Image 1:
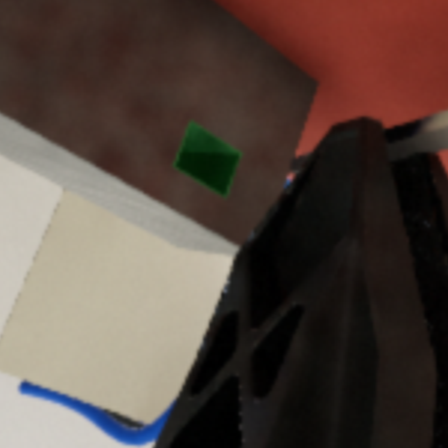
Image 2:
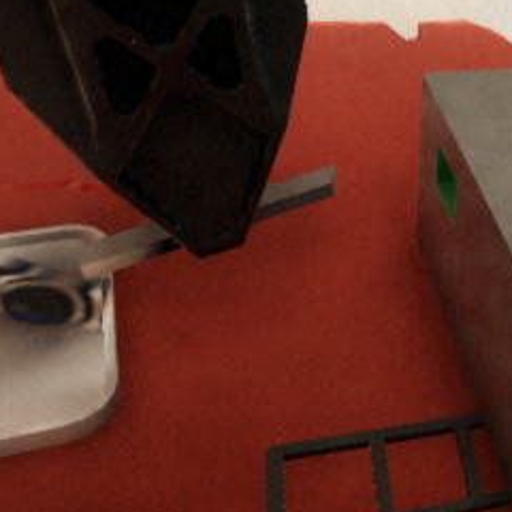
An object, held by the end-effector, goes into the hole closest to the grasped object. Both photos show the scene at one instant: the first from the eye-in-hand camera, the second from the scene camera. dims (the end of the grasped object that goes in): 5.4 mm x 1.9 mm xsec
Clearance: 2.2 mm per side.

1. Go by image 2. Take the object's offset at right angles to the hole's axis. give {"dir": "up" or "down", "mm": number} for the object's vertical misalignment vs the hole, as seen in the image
{"dir": "up", "mm": 1.8}
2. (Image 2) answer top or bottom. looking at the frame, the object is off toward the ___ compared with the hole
top
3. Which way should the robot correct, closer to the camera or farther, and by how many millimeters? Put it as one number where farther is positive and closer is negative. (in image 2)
-3.6 mm
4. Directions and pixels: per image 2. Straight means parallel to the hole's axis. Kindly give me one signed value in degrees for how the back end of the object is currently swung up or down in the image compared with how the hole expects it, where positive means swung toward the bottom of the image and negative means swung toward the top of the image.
+14°
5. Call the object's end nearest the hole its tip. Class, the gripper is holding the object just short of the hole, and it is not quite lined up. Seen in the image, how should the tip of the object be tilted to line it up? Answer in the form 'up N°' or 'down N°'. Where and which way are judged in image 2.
down 14°
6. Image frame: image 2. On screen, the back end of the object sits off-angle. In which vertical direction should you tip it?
Up
